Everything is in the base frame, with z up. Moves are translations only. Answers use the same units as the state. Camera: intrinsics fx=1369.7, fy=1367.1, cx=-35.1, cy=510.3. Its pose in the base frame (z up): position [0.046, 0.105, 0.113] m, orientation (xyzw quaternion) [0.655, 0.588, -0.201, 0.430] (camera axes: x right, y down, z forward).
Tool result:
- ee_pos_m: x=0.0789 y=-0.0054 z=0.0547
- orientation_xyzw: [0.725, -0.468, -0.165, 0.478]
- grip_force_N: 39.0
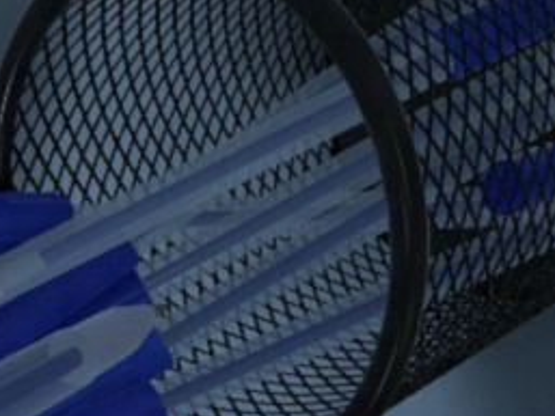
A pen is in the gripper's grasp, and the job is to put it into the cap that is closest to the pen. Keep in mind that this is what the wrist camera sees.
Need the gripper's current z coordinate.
0.0547
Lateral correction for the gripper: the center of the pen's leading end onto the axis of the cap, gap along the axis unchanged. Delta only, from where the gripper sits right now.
x=0.0003 y=0.0007 z=0.0000
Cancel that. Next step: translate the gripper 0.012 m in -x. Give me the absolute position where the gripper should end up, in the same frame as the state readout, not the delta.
x=0.0669 y=-0.0054 z=0.0547
